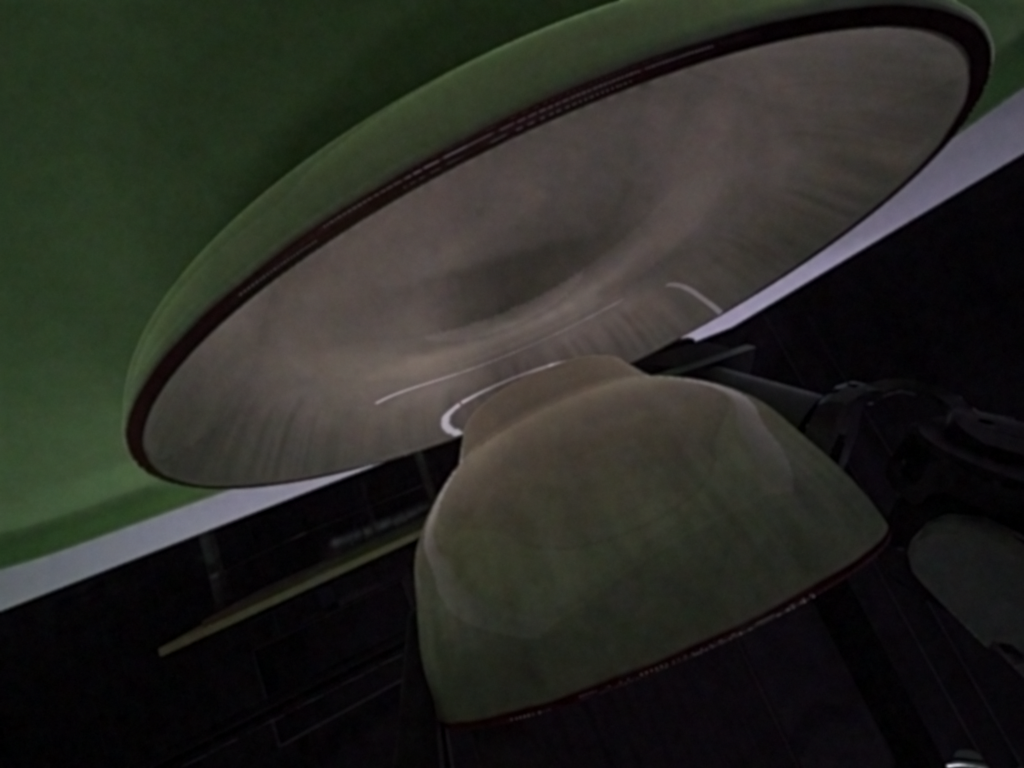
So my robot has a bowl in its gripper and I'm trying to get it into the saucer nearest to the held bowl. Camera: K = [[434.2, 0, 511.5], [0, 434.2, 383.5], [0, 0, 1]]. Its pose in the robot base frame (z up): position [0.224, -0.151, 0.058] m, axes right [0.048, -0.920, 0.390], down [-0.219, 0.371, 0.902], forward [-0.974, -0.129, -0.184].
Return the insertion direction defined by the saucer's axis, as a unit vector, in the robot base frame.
[0.00, 0.00, -1.00]
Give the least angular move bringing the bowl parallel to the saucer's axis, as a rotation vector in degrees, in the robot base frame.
[2, -14, 0]
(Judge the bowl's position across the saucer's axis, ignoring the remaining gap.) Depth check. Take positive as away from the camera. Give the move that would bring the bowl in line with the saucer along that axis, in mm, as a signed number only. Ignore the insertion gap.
-24.4
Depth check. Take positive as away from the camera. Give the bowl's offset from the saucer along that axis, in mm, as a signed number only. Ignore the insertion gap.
+24.4
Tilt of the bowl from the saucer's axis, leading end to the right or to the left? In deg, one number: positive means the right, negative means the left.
-1
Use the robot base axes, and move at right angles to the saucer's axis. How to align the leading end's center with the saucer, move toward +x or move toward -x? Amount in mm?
+x, 25.5 mm
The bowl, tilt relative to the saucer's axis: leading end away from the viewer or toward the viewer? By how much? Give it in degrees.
away, 14 degrees
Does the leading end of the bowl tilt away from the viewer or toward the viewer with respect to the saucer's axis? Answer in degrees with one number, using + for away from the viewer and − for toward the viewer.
14
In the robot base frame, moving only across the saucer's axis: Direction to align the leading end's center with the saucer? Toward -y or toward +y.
-y
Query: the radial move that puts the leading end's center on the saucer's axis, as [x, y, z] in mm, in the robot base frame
[25.5, -2.2, 0.0]
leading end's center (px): (546, 405)
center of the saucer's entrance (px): (552, 360)
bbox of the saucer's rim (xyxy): [148, 36, 969, 485]
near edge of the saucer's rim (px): (494, 148)
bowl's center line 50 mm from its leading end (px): (615, 556)
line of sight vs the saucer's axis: 79 degrees
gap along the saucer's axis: 8.1 mm
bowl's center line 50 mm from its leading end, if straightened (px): (611, 552)
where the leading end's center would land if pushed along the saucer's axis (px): (536, 383)
